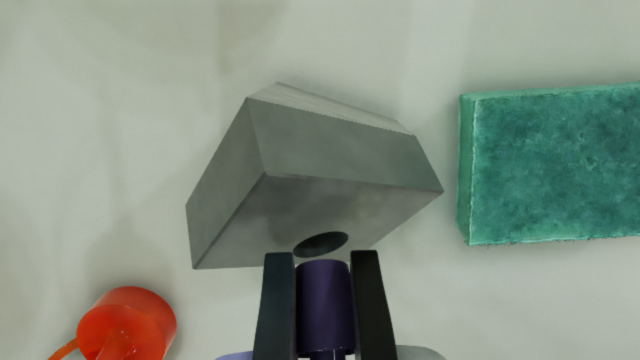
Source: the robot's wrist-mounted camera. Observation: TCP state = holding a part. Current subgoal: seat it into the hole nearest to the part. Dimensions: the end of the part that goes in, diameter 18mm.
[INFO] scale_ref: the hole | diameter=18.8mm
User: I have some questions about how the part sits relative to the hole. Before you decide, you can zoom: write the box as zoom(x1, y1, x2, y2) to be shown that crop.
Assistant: zoom(200, 110, 450, 360)
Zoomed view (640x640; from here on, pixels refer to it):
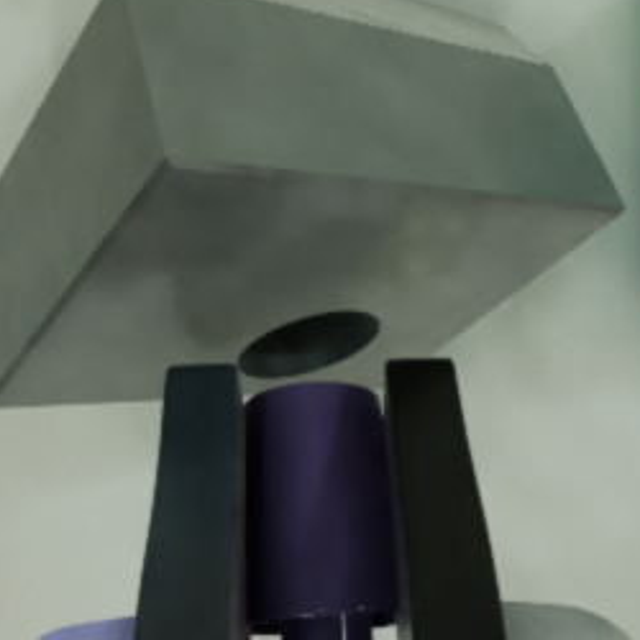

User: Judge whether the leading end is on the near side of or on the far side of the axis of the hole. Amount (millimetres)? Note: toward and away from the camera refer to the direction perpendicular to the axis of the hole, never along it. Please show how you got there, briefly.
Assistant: Leading end at (311, 402), hole at (309, 346)
Gap along the axis ≈ 10.2 mm
Pushed straight in, it lands at (287, 321)
Its miss has a component of 29.7 px to the near side
Scale that way ≈ 3.05 px/mm
Offset = 29.7 / 3.05 = 9.7 mm
Answer: Near side, 9.7 mm

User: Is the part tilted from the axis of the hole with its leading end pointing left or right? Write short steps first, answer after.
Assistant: Leading end at (311, 402)
20 mm back along its center line: (324, 593)
If it were straight, that would be at (364, 585)
The difference has a component of 41.5 px left
At about 9.79 px/mm, that's 41.5 / 9.79 = 4.2 mm
Its tail end leans asin(4.2 / 20) = 12° that way, so its leading end points right
Answer: Right

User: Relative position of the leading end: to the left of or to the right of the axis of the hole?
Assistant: Left

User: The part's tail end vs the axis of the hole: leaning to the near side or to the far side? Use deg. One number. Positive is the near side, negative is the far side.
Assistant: 0

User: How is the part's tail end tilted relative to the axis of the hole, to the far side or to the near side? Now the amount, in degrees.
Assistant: 0°
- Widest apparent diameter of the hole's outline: 149 px
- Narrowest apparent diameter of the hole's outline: 53 px
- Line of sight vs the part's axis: 73°
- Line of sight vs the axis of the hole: 69°
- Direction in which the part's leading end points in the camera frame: [-0.06, -0.86, 0.50]
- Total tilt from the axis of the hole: 12°
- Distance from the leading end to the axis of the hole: 9.9 mm
